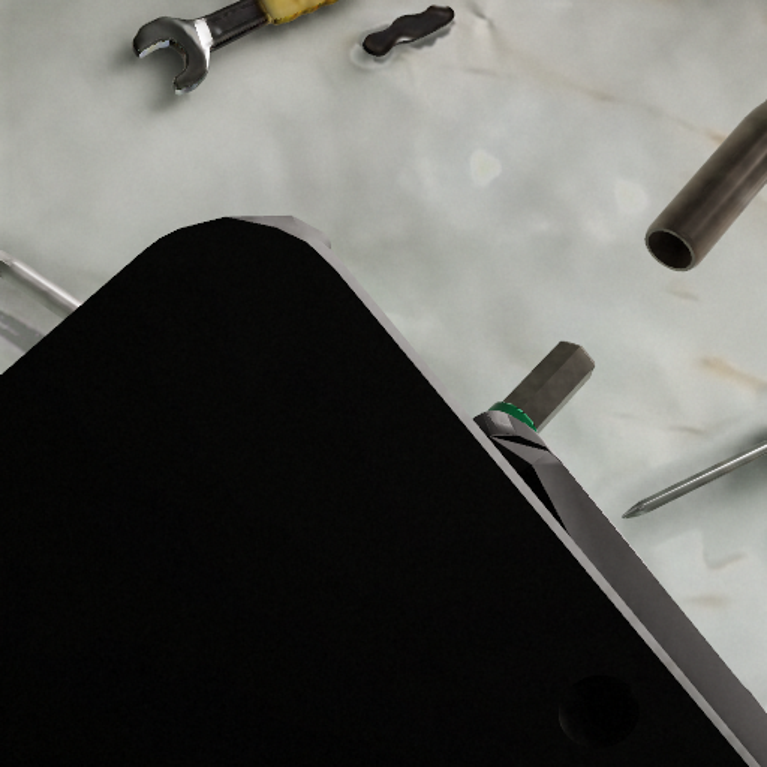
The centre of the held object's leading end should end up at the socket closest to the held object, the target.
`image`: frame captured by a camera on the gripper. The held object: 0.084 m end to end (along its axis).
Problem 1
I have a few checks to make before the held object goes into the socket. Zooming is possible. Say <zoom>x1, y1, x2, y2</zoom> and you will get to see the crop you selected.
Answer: <zoom>420, 120, 760, 460</zoom>
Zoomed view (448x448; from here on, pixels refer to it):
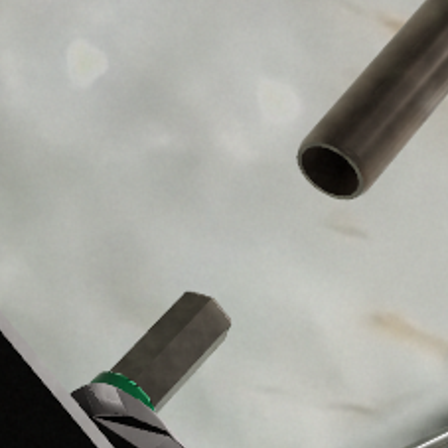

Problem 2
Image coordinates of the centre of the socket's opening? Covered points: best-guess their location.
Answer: [329, 171]

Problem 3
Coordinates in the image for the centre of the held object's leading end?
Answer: [208, 312]

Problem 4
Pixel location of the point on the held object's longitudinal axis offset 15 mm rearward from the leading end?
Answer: [144, 380]

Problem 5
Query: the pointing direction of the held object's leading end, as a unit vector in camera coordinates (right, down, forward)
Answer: [0.67, -0.64, 0.36]

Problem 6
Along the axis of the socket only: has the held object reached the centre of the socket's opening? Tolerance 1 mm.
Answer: No

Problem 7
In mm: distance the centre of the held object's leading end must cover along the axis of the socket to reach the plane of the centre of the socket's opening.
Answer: 31.1 mm

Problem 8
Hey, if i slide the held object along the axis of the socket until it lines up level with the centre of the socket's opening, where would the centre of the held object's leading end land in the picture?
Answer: [330, 169]

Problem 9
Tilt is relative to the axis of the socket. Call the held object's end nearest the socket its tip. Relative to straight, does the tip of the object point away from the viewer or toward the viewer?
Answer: away
